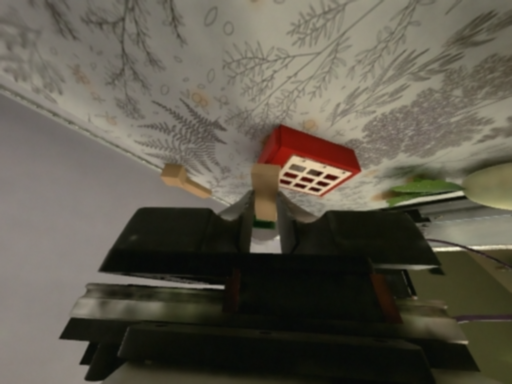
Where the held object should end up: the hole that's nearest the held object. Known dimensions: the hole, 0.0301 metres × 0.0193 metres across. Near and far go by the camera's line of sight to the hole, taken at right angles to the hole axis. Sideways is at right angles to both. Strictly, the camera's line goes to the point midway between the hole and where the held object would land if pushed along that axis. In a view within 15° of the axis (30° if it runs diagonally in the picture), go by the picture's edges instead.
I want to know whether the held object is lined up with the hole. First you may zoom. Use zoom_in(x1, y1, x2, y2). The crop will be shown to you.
zoom_in(200, 150, 320, 270)
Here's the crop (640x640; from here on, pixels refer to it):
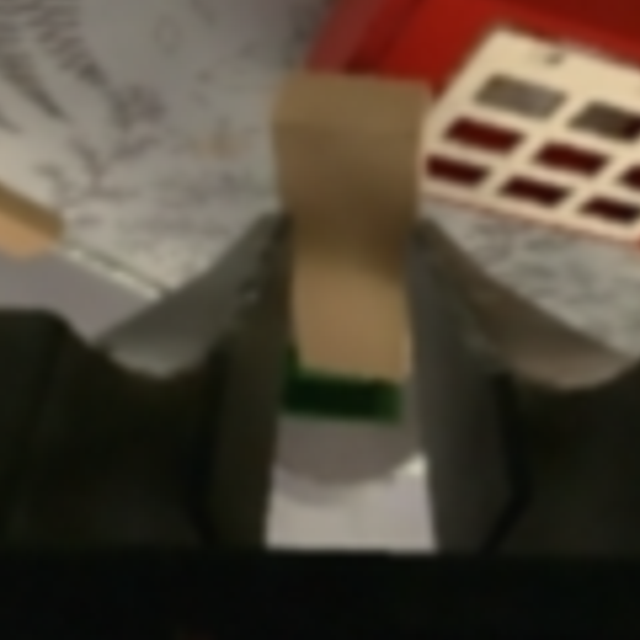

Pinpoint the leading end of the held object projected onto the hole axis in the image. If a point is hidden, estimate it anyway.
[358, 331]

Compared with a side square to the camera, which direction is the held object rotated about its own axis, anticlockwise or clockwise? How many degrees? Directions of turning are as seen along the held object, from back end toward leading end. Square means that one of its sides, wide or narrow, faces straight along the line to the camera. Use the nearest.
11 degrees clockwise

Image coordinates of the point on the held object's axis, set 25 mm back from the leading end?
[355, 284]

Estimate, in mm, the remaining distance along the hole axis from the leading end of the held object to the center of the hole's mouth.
Unclear from this far: roughly 33 to 57 mm. A closer look would settle it.

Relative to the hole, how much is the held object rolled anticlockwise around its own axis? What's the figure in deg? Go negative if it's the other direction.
-10

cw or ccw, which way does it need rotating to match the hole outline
ccw

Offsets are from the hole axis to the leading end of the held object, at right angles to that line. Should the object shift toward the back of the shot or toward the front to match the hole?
Toward the back

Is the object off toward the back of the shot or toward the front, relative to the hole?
Toward the front

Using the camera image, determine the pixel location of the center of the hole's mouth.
[339, 381]

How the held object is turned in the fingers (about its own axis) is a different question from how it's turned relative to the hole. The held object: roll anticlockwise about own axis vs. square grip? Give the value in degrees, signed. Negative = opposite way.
-10

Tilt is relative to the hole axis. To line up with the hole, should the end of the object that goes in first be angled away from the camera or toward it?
away

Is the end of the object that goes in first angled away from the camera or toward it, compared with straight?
toward

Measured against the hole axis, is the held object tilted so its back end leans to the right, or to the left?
Left

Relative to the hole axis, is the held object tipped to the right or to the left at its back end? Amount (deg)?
13 degrees left

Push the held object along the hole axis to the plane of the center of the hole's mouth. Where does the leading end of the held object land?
[337, 397]

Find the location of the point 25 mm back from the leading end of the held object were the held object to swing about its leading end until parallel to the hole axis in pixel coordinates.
[374, 307]

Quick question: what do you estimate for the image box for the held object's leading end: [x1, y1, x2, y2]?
[298, 317, 414, 384]
